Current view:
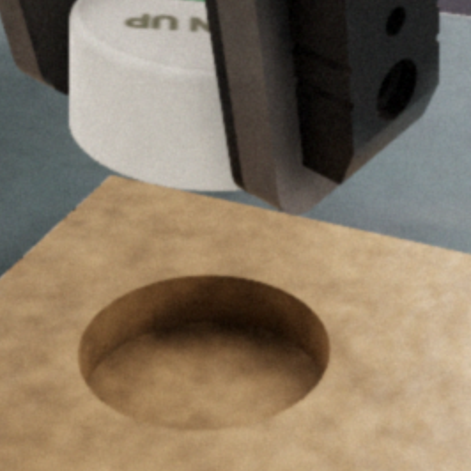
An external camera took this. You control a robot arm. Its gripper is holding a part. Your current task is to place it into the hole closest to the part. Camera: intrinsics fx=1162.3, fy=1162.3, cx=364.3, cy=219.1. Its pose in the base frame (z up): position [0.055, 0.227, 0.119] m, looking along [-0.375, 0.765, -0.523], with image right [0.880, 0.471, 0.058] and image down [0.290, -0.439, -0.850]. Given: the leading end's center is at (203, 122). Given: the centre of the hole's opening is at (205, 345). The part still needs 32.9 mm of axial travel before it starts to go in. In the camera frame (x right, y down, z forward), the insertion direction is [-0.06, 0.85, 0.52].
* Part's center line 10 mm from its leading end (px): (207, 45)
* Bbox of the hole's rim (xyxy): [77, 275, 330, 430]
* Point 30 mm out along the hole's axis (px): (202, 146)
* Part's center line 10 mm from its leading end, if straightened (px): (202, 44)
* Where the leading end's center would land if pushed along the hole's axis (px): (207, 343)
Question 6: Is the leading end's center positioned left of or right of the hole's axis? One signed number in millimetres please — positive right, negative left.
0
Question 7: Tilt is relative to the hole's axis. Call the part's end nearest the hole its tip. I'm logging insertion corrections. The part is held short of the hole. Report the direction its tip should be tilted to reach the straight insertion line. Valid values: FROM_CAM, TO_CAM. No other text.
TO_CAM
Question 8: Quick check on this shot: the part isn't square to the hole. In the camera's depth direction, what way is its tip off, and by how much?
Away from the camera, 1.7°
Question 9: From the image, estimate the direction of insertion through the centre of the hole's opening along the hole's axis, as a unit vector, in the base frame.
[0.00, 0.00, -1.00]
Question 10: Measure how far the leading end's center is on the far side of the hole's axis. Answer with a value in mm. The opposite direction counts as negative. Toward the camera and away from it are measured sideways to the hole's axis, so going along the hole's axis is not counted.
1
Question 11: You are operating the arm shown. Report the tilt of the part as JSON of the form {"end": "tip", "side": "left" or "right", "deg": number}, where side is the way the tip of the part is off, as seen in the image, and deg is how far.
{"end": "tip", "side": "left", "deg": 3.3}
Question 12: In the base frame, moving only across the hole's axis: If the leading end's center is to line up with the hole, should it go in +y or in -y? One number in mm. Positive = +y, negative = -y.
-1
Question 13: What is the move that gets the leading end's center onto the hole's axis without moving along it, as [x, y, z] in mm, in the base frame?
[0.2, -0.6, 0.0]
